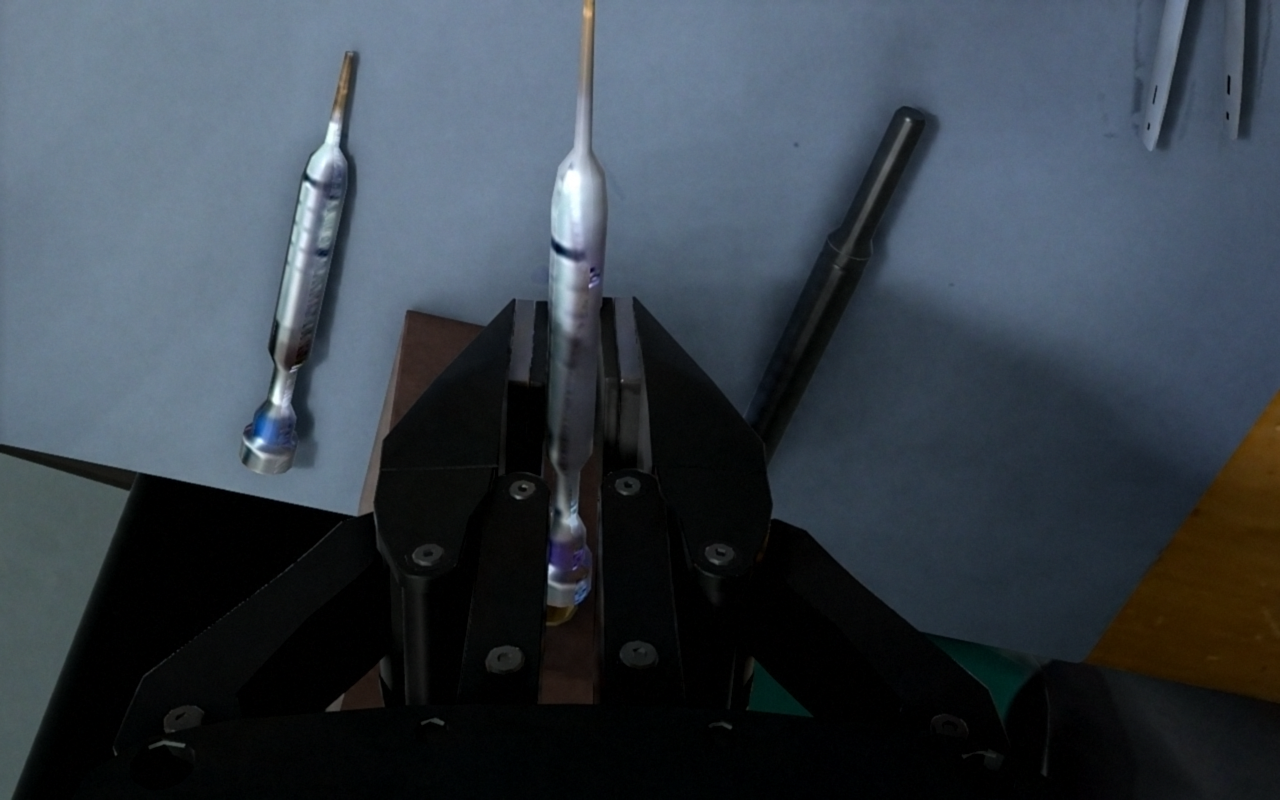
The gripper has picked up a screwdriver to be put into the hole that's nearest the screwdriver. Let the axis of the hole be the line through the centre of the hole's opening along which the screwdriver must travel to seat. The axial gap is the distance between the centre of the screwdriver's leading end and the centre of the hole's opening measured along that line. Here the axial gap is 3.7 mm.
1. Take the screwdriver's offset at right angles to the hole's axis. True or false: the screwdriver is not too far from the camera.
False
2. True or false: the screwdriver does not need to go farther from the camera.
True
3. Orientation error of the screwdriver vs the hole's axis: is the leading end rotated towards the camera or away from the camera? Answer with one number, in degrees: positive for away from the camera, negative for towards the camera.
9
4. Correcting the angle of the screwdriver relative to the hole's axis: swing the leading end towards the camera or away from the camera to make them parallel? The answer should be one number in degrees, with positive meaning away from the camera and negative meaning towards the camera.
-9
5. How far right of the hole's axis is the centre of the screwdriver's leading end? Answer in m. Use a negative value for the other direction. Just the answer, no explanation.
0.0029
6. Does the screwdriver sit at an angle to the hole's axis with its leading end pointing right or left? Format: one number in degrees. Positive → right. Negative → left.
12
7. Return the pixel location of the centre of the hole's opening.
(539, 594)
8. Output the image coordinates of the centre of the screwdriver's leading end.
(561, 583)
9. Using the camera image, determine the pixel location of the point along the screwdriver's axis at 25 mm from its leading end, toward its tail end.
(565, 487)
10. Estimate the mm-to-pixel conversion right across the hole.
5.7
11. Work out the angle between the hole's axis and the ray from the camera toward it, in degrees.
45
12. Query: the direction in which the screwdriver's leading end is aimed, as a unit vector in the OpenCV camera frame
[-0.07, 0.72, 0.69]
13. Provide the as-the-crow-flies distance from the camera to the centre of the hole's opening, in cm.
24.6 cm
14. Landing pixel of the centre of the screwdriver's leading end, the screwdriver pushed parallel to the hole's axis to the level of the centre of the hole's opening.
(555, 597)
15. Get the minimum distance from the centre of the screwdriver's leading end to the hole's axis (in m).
0.0030
